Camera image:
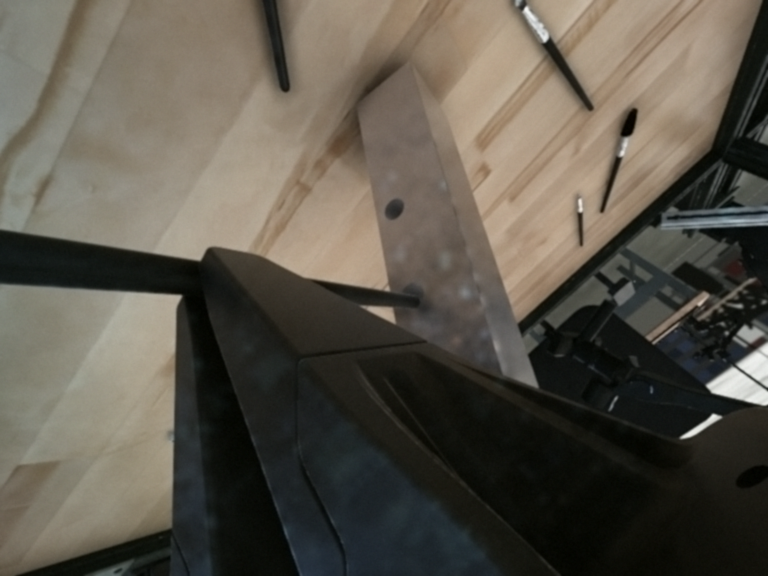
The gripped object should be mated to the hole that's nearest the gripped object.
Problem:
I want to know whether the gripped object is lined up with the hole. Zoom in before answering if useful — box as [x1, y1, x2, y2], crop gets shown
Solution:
[360, 260, 460, 360]
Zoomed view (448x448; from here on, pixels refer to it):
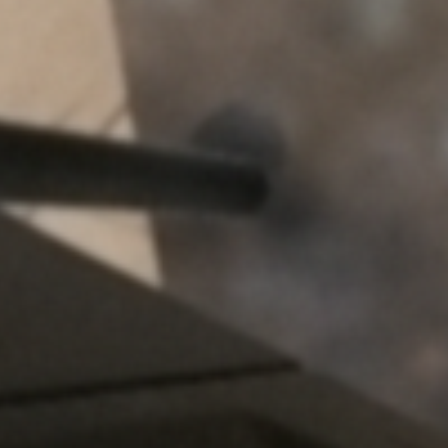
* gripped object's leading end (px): (256, 190)
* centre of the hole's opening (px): (234, 159)
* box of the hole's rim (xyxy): [183, 102, 286, 217]
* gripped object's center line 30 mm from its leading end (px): (38, 167)
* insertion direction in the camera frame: [0.58, 0.24, 0.78]
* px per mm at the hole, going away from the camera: 9.8
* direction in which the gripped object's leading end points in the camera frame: [0.56, 0.09, 0.82]
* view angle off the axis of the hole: 34°
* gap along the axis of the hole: 0.6 mm
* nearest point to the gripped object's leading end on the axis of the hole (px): (230, 158)
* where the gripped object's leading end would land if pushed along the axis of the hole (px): (260, 191)
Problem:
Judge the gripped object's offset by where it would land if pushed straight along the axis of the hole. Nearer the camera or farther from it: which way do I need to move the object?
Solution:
Farther from it.
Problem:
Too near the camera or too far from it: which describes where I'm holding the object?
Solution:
Too near the camera.
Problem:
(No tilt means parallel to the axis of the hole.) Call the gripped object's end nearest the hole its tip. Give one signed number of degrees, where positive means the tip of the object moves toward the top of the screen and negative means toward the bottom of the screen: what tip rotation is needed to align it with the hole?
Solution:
-8
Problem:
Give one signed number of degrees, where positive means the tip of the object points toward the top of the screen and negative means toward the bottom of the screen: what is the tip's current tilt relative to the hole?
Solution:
8
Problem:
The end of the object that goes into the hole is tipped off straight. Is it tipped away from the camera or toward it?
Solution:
away
